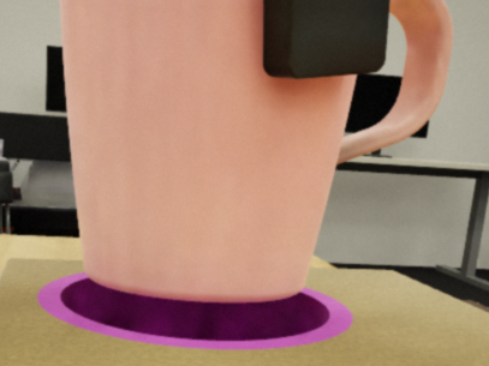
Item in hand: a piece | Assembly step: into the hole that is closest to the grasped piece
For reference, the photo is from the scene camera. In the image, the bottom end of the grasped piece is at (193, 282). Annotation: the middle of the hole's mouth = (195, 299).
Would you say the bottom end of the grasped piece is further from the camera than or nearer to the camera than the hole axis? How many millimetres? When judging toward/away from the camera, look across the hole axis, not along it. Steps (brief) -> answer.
Lower end at (193, 282), hole at (195, 299)
Gap along the axis ≈ 3.7 mm
Pushed straight in, it lands at (192, 298)
Its miss has a component of 0.1 px further from the camera
Scale that way ≈ 1.12 px/mm
Offset = 0.1 / 1.12 = 0.1 mm
Final answer: Further, 0.1 mm
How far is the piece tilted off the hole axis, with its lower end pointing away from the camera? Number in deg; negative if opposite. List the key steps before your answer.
If it were straight, the piece would be seen about 77° from end-on
It's seen about 81° from end-on
Its rear end leans 81 - 77 = 4° further from the camera, so its lower end points nearer to the camera
Final answer: -4
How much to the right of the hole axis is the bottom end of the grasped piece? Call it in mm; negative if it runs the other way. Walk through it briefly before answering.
Lower end at (193, 282), hole at (195, 299)
Gap along the axis ≈ 3.7 mm
Pushed straight in, it lands at (192, 298)
Its miss has a component of 2.6 px to the left
Scale that way ≈ 4.57 px/mm
Offset = 2.6 / 4.57 = 0.6 mm
Final answer: -0.6
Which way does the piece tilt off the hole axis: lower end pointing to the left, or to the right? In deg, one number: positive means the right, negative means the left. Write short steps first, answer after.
Lower end at (193, 282)
50 mm back along its center line: (211, 41)
If it were straight, that would be at (211, 39)
The difference has a component of 0.0 px to the right
At about 4.95 px/mm, that's 0.0 / 4.95 = 0.0 mm
Its rear end leans asin(0.0 / 50) = 0° that way
Final answer: 0
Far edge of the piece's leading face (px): (194, 267)
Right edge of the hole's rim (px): (327, 308)
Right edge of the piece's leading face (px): (301, 290)
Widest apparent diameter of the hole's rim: 270 px
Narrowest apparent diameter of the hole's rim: 67 px
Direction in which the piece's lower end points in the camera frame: [-0.07, 0.98, 0.17]
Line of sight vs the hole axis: 76°
